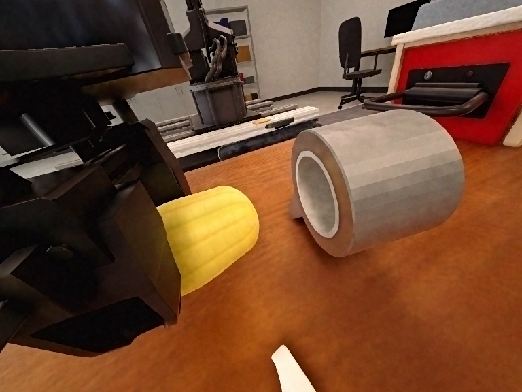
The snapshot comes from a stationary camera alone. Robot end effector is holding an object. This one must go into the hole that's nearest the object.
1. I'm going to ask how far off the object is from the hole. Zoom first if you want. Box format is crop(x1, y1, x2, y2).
crop(140, 60, 410, 330)
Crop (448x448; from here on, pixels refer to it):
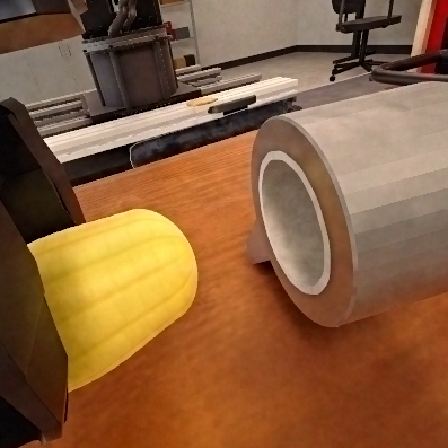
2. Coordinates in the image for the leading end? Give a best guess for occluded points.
[191, 247]
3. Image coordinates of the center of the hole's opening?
[287, 223]
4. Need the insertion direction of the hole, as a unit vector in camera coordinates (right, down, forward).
[0.96, -0.25, 0.10]
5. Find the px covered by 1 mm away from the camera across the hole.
1.4
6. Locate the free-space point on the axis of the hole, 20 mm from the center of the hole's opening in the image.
[214, 243]
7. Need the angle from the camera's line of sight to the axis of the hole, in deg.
69 degrees
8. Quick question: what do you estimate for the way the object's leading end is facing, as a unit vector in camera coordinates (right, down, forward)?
[0.90, -0.42, 0.14]
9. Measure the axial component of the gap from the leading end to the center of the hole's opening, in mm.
26.2 mm
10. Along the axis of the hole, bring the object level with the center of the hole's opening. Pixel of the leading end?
[287, 221]
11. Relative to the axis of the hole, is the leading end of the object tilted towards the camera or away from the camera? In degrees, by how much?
away, 2 degrees
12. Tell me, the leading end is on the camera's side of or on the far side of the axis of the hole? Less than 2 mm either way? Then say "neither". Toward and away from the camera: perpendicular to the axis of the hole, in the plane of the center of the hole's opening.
neither
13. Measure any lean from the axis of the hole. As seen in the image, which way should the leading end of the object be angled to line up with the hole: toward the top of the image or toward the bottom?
bottom
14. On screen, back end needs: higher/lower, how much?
Higher, 10°
